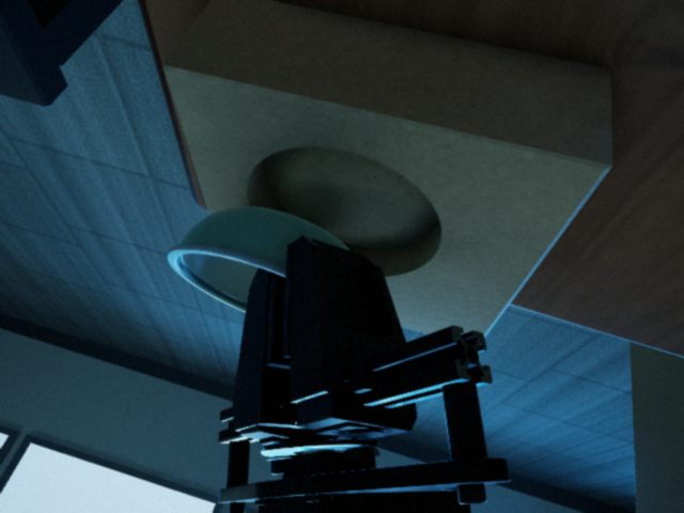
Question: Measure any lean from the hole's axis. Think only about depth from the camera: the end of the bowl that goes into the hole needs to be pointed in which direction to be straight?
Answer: Away from the camera
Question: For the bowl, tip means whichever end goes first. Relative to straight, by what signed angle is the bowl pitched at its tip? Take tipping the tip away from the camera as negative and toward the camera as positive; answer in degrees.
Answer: +10.3°
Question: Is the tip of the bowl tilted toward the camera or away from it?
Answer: toward
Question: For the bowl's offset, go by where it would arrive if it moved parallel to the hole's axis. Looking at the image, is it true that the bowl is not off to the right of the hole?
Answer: Yes
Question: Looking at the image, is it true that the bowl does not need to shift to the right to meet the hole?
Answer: No
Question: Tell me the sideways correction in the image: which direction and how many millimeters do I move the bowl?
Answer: Right, 14 mm
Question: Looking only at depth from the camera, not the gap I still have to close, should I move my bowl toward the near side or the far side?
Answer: Toward the near side.
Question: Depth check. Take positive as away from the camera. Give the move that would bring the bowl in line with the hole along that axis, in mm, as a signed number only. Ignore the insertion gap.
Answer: -13
